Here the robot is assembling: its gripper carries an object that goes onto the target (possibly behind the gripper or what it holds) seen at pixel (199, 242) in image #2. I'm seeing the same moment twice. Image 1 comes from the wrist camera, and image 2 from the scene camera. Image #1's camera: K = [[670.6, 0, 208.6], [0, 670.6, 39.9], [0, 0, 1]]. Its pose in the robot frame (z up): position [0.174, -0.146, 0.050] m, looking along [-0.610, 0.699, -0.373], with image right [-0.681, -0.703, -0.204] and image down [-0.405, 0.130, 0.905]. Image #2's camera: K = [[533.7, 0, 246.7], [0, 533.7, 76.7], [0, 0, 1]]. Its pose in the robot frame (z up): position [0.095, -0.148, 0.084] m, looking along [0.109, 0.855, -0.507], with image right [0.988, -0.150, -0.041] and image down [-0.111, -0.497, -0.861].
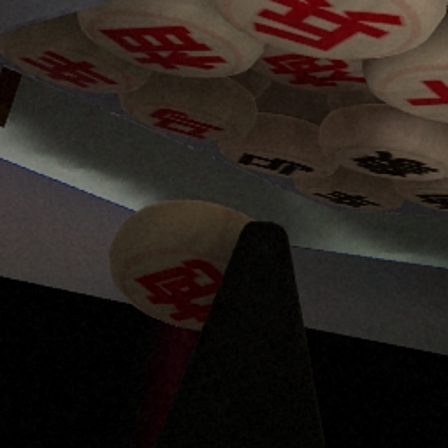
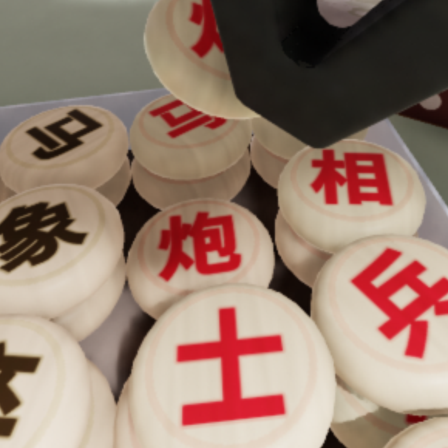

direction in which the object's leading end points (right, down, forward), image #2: [-0.33, 0.64, 0.70]
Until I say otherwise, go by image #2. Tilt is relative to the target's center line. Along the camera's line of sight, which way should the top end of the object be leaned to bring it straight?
Away from the camera
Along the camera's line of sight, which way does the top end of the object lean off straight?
Toward the camera
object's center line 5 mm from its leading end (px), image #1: x=197, y=274
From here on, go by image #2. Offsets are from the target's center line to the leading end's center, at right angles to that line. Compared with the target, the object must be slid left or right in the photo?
Left
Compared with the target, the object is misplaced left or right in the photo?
Right
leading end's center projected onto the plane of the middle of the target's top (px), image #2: x=230, y=199
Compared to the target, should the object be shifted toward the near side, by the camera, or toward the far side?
Toward the near side, 10 mm.
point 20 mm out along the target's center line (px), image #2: x=188, y=155
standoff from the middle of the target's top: 31 mm
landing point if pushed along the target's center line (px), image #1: x=240, y=60
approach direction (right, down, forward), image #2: [0.04, 0.86, 0.51]
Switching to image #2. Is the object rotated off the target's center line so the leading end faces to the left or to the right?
left
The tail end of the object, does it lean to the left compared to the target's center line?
no
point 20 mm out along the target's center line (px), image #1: x=293, y=189
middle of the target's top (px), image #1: x=312, y=70
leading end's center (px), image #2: x=220, y=62
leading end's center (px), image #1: x=203, y=245
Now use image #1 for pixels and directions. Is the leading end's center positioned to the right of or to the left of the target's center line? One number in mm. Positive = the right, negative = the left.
-12
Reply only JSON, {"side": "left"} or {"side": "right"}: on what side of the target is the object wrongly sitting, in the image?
{"side": "left"}
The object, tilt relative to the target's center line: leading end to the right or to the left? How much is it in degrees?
2 deg left
